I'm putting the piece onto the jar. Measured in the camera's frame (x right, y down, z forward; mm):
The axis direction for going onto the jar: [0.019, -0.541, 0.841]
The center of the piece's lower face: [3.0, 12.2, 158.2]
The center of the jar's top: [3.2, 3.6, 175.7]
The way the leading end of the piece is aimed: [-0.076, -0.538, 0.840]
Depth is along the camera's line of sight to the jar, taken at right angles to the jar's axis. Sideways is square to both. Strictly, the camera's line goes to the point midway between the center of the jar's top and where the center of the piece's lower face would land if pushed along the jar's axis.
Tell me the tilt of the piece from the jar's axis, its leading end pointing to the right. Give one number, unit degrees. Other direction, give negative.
-5

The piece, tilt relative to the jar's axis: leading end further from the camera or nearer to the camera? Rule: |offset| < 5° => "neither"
neither

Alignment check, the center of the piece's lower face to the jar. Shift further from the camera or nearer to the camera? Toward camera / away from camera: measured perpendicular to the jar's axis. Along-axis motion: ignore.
further
